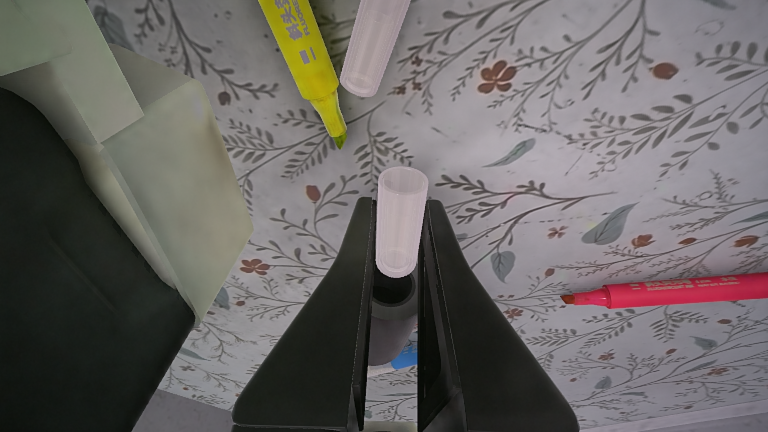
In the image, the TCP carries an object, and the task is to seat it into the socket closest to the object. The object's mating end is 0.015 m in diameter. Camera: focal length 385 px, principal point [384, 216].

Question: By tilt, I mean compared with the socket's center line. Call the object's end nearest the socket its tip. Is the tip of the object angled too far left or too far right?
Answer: Too far right
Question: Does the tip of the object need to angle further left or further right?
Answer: Further left
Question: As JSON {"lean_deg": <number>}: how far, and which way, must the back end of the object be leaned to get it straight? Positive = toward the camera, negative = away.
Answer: {"lean_deg": 3}
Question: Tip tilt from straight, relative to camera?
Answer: 3° toward the camera.
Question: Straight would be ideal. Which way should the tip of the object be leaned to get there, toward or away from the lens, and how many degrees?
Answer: Away from the lens, 3°
